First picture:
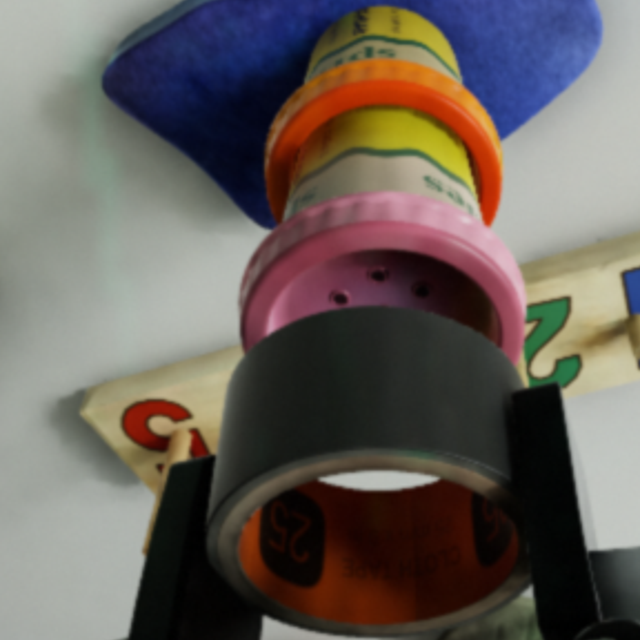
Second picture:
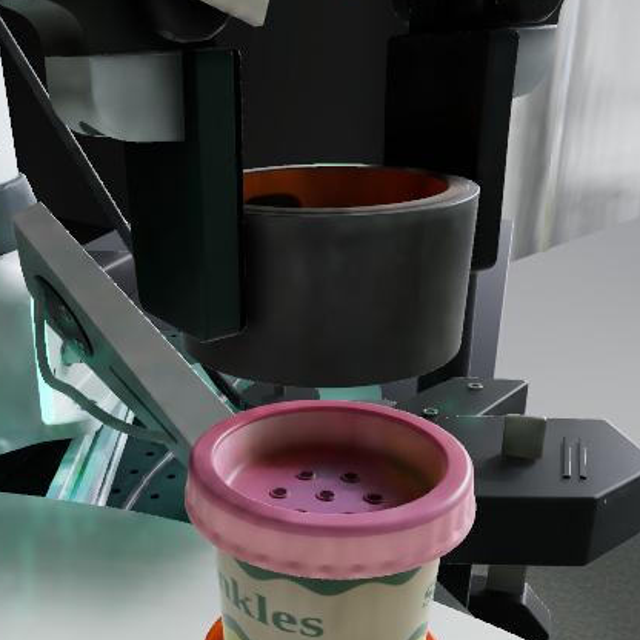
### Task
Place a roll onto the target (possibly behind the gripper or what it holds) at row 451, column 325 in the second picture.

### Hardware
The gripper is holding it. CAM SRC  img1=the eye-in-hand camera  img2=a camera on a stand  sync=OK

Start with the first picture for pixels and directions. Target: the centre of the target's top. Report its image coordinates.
(382, 346)

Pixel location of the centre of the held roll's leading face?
(378, 415)

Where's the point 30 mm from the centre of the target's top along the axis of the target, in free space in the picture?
(379, 480)

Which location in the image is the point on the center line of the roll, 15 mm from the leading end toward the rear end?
(378, 493)

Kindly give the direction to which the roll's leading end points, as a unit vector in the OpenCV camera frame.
[-0.05, -0.72, 0.69]

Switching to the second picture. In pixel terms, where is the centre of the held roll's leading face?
(317, 337)

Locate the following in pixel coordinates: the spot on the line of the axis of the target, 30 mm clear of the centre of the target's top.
(327, 285)

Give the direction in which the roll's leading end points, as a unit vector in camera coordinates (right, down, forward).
[0.04, 0.90, 0.44]

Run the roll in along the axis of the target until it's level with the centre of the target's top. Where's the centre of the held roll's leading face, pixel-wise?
(317, 442)

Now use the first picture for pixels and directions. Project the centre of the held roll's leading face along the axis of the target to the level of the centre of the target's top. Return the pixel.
(380, 330)

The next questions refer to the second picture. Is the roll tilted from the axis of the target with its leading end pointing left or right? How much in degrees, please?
1° left

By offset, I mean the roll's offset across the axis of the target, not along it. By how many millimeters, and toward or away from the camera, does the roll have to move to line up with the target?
3 mm toward the camera.

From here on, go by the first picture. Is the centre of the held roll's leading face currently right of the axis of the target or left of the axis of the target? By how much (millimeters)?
0 mm

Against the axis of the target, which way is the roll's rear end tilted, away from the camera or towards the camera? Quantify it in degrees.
1° away
